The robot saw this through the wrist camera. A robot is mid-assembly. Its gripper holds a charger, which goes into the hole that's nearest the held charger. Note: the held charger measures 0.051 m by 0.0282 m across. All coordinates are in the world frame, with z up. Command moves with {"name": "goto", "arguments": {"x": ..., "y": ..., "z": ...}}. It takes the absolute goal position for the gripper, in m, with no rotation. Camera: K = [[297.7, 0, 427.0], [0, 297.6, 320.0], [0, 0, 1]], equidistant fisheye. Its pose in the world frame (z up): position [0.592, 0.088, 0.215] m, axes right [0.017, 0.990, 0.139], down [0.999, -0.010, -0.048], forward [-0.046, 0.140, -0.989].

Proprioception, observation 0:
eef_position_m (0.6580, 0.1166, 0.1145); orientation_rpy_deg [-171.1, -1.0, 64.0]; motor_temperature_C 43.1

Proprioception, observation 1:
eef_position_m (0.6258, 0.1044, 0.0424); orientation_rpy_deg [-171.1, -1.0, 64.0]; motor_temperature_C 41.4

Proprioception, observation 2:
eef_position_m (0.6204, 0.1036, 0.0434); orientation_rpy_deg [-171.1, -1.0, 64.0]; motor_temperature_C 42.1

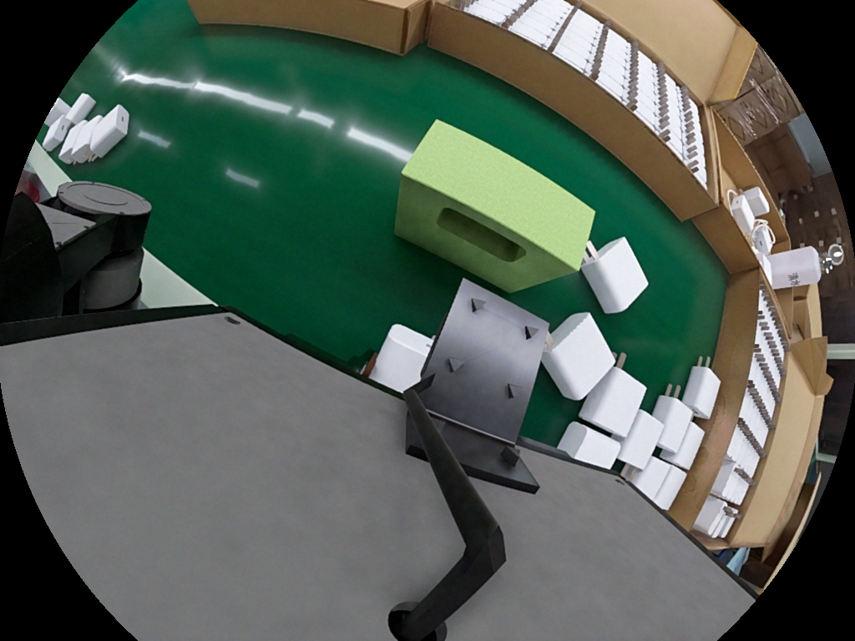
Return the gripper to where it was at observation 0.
{"name": "goto", "arguments": {"x": 0.6580, "y": 0.1166, "z": 0.1145}}
